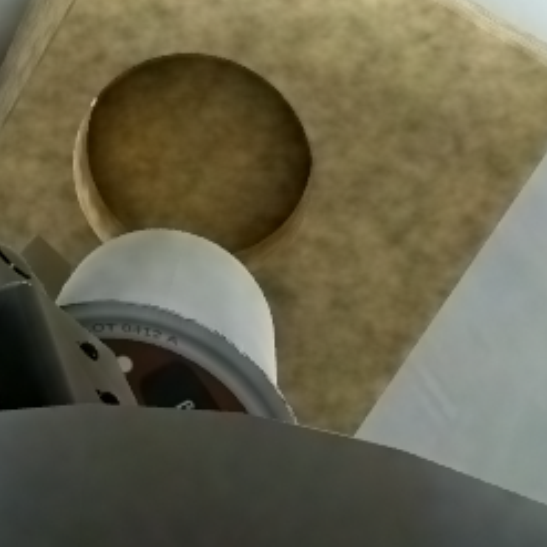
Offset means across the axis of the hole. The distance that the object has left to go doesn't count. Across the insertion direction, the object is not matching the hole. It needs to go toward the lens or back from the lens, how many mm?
Toward the lens, 22 mm.
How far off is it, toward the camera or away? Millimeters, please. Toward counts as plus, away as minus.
-22 mm
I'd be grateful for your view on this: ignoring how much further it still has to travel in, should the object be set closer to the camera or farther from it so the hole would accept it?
closer
